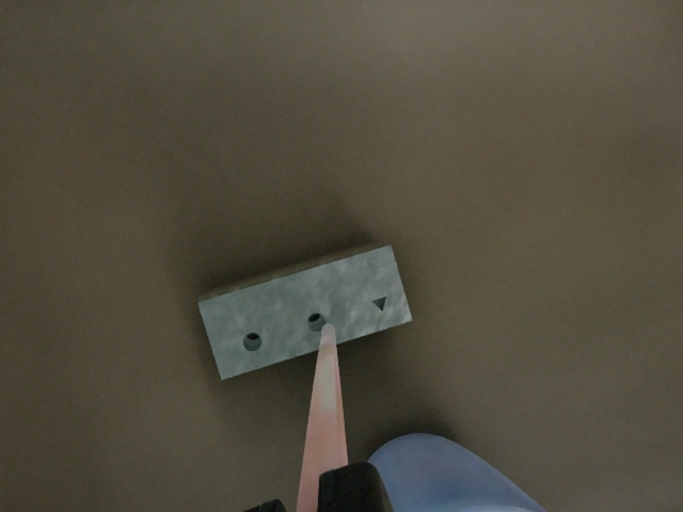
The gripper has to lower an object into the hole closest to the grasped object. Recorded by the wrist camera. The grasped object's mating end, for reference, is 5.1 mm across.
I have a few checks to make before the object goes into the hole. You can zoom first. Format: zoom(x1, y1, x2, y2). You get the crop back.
zoom(280, 260, 390, 370)
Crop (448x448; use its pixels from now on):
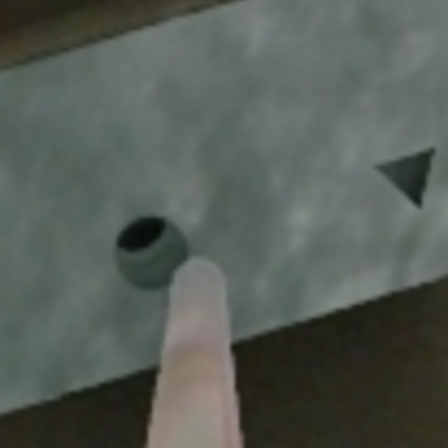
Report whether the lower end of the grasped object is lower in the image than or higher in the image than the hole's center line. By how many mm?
1.6 mm lower
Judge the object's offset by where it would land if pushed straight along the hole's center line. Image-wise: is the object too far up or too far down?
Too far down
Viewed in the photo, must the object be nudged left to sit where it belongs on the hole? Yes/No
Yes
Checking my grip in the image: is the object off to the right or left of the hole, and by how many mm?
Right, 3.8 mm
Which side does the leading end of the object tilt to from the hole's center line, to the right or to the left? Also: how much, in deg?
5 degrees right
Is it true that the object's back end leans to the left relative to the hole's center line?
Yes
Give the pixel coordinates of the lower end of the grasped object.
(198, 281)
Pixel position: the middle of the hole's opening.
(151, 253)
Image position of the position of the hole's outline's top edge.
(151, 216)
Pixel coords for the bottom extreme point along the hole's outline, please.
(151, 290)
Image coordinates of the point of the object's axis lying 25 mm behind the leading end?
(197, 322)
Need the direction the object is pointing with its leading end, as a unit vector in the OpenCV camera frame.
[-0.02, -0.04, 1.00]
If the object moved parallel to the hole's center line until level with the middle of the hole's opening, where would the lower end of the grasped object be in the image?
(191, 269)
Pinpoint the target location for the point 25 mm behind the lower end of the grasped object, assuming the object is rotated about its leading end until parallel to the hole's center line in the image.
(225, 327)
